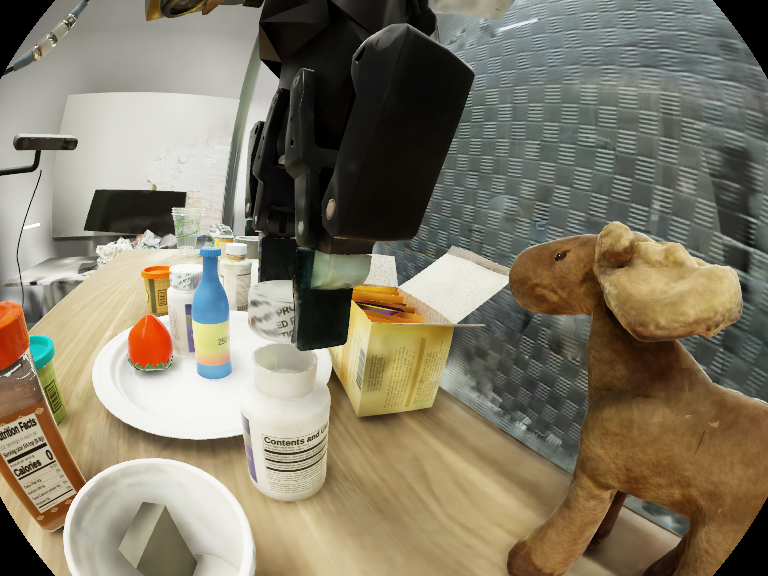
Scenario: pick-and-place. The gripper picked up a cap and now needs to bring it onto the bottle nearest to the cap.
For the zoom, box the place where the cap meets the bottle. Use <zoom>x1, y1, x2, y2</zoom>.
<zoom>240, 260, 370, 390</zoom>
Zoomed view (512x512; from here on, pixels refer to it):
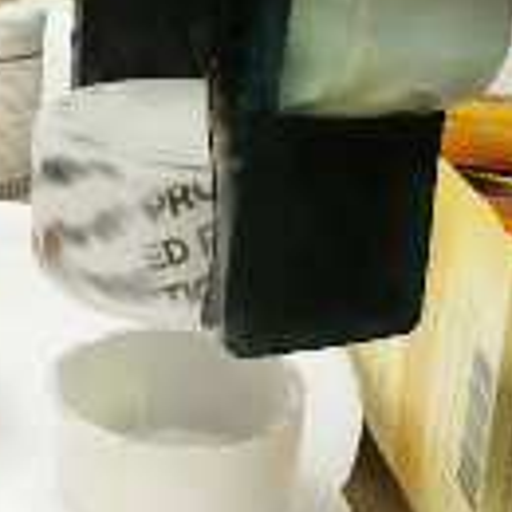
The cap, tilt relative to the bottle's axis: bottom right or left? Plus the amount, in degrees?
left, 0.3°
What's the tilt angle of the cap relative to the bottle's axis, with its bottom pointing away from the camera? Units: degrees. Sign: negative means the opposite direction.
-0.8
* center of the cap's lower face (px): (198, 263)
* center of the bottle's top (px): (176, 380)
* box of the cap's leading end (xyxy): [31, 206, 364, 337]
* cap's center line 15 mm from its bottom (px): (205, 135)
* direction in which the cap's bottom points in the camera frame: [-0.14, 0.97, 0.22]
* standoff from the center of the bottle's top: 14.8 mm
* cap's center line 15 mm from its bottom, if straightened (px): (205, 136)
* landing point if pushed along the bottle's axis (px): (194, 379)
